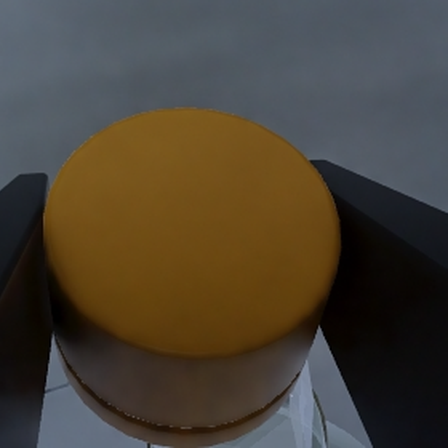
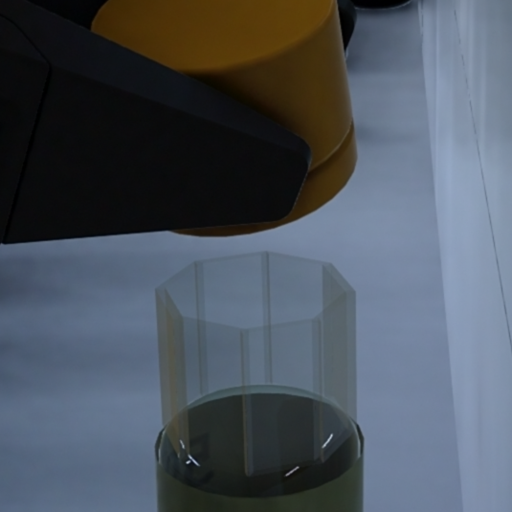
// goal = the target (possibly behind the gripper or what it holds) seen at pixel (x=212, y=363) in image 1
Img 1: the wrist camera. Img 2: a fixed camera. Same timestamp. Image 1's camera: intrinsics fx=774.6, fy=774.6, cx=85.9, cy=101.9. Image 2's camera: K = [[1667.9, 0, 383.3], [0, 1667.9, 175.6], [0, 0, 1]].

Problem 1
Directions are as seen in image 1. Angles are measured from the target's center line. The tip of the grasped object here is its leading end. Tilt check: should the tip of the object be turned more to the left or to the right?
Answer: right

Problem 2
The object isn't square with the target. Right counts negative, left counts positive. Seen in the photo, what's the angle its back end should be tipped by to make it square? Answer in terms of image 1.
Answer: 12.2°

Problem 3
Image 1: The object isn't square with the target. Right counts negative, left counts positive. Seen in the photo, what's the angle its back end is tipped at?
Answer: -12.2°

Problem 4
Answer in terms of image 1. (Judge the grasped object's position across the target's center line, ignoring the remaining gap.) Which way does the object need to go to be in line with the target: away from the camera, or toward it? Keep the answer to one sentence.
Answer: It needs to go away from the camera.

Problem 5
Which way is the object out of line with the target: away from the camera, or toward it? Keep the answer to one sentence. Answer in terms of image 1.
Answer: It is out of line toward the camera.

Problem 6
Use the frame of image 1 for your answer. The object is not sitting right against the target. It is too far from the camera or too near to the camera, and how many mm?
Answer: Too near to the camera, by 2 mm.

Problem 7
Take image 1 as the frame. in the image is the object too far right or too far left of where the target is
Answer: too far left

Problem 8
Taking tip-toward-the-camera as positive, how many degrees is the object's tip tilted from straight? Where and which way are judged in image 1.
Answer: -6.5 degrees

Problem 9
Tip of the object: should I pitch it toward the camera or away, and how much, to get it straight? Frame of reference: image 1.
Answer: Toward, 6.5°
